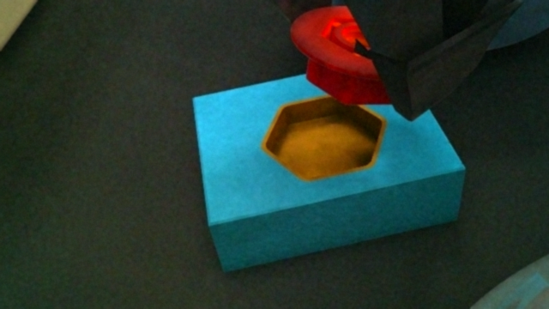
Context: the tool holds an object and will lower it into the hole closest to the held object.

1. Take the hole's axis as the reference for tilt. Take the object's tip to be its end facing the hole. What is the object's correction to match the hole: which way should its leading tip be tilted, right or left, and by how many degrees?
Right, 13 degrees
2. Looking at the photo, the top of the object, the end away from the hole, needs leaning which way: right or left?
left
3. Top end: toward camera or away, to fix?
toward
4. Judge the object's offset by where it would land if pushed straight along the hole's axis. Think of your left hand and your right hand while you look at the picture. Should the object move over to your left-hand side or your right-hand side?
It should move over to the left-hand side.
